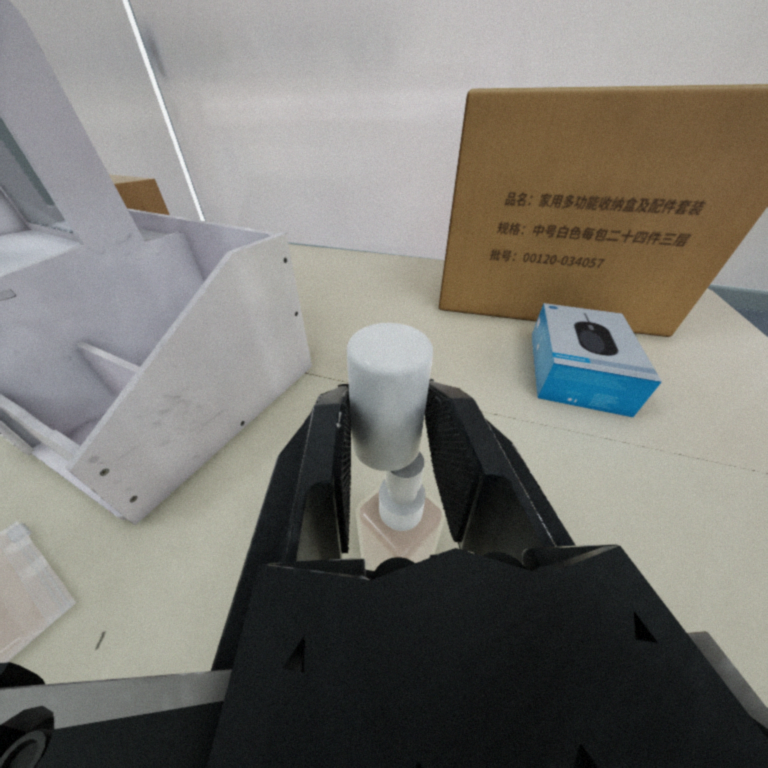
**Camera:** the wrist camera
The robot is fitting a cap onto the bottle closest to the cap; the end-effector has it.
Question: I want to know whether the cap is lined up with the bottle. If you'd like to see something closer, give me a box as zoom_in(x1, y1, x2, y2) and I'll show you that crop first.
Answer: zoom_in(300, 310, 500, 510)
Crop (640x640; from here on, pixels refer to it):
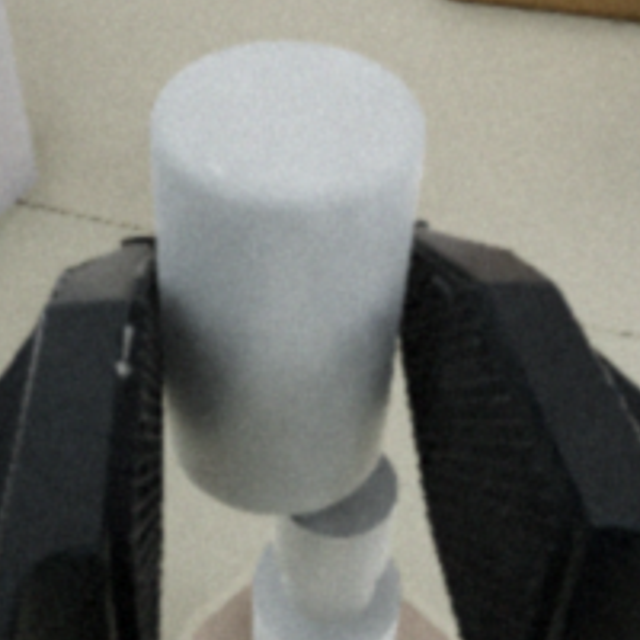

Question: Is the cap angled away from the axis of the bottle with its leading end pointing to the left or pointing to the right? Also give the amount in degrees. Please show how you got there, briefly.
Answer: Leading end at (275, 423)
30 mm back along its center line: (284, 218)
If it were straight, that would be at (278, 217)
The difference has a component of 5.3 px to the right
At about 10.99 px/mm, that's 5.3 / 10.99 = 0.5 mm
Its rear end leans asin(0.5 / 30) = 1° that way, so its leading end points to the left
So: 1 deg left

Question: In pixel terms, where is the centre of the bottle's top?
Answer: (336, 477)

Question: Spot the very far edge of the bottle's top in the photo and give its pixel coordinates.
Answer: (337, 427)

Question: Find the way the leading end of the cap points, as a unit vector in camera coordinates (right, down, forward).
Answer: [-0.02, 0.75, 0.66]

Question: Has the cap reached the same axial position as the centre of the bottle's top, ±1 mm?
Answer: No

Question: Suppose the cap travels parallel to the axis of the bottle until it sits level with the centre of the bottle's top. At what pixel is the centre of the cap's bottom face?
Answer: (275, 464)
